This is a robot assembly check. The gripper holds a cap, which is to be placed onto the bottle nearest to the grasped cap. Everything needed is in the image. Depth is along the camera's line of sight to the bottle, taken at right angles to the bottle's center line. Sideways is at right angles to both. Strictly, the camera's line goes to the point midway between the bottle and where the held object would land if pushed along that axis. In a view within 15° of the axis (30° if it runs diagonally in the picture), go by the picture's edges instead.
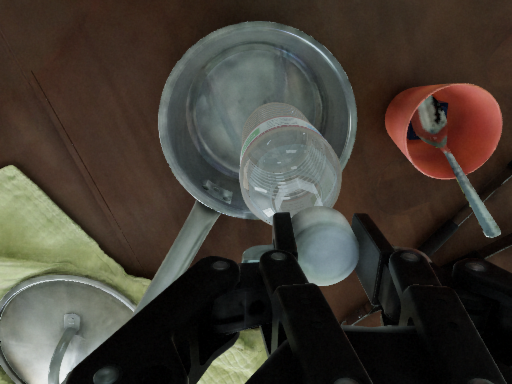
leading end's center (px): [316, 237]
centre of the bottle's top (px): [300, 208]
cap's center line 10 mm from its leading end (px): [320, 248]
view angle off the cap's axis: 28 degrees
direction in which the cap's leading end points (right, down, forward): [-0.02, -0.34, 0.94]
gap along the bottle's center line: 33 mm
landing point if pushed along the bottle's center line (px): [306, 208]
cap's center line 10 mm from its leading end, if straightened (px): [320, 247]

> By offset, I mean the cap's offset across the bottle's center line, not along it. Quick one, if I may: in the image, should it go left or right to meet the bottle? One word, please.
left

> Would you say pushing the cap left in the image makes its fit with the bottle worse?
No
